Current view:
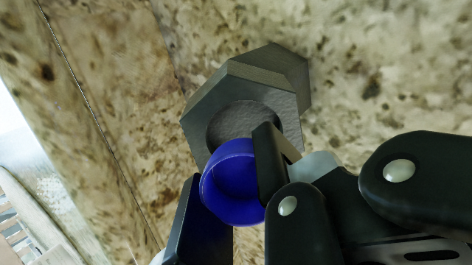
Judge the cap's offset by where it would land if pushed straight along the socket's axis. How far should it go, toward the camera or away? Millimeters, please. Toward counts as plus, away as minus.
+3.5 mm
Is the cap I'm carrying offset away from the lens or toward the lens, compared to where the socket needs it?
It's offset away from the lens.
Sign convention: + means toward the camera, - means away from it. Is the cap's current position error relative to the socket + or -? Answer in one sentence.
The error is -.
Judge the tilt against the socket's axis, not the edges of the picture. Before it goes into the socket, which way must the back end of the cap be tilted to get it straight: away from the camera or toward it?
The back end must be tilted 4° away from the camera.
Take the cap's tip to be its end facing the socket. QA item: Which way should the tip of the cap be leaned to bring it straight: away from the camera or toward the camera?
The tip should be leaned 4° toward the camera.
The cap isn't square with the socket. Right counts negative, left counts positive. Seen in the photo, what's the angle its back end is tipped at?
3°
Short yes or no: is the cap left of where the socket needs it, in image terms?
Yes
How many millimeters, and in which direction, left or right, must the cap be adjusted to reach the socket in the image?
1.1 mm, right
